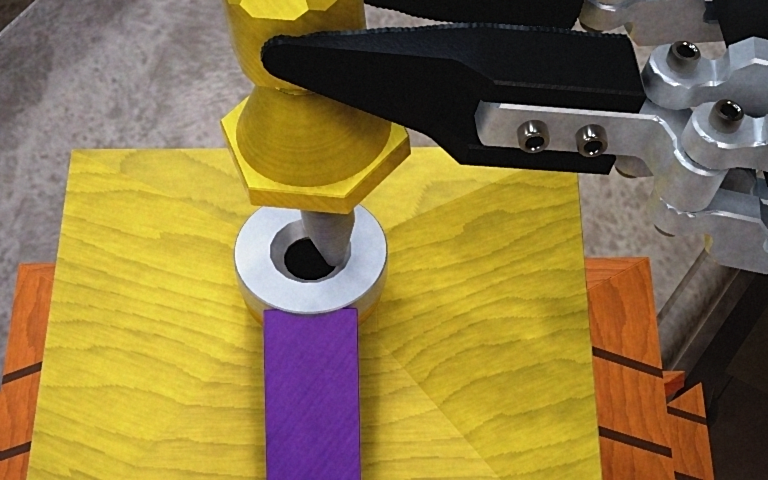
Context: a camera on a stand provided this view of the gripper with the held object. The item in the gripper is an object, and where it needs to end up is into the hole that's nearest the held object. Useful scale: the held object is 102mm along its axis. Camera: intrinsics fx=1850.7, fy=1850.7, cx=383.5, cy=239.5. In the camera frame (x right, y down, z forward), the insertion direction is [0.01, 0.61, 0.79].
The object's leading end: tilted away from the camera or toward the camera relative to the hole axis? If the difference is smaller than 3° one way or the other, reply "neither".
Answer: neither
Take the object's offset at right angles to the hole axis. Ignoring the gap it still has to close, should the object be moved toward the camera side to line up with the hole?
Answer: No
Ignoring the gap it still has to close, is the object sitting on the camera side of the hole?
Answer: Yes
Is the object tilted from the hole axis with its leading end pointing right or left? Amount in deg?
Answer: 3.9° right
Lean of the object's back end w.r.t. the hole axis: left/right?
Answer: Left
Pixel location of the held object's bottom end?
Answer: [335, 259]
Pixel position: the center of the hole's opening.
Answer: [310, 250]
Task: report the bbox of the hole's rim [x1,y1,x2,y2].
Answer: [273, 220, 348, 280]
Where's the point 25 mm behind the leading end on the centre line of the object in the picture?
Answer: [321, 175]
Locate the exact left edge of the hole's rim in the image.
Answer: [272, 252]
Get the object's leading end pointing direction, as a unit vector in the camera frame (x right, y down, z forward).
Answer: [0.08, 0.62, 0.78]
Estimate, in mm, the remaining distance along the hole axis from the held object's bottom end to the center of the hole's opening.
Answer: 1 mm
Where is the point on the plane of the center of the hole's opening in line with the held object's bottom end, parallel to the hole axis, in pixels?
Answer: [335, 261]
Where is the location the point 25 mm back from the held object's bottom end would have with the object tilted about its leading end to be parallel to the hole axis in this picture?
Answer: [330, 176]
